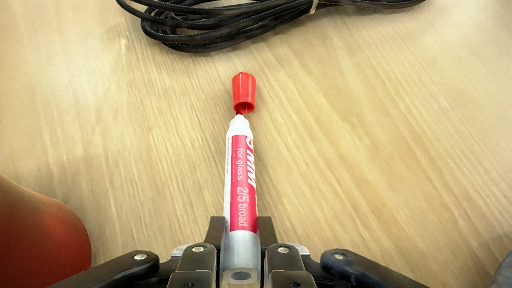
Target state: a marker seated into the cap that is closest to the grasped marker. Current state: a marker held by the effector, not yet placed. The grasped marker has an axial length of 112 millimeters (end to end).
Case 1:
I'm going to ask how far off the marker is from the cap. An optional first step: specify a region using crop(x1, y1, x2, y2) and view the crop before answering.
crop(190, 70, 290, 170)
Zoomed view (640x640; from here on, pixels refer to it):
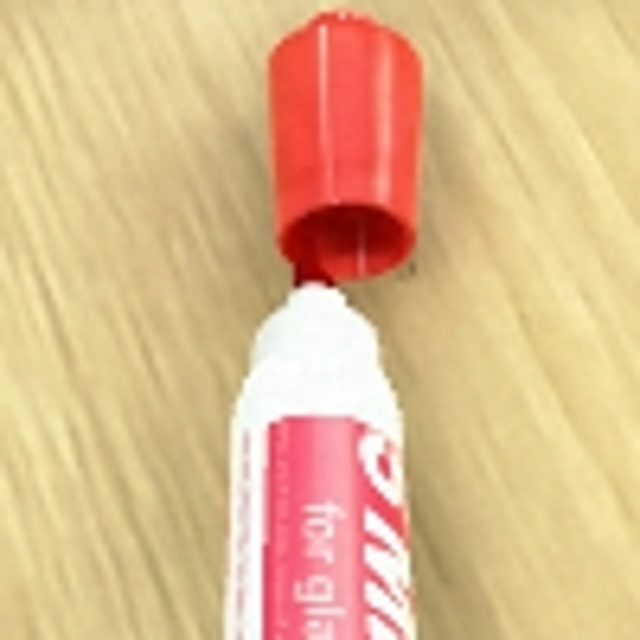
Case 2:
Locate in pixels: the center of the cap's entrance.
(346, 242)
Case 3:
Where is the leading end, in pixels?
(308, 264)
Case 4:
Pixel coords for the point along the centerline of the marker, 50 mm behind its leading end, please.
(311, 624)
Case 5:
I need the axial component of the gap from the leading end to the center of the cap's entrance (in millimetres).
4.0 mm
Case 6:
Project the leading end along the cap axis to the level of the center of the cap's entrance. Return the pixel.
(308, 233)
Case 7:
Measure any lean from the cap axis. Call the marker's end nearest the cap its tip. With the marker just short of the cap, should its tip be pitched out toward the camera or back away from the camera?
Out toward the camera
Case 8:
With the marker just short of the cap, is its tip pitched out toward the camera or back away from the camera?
Back away from the camera
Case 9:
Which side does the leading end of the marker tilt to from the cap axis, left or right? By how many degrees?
0°
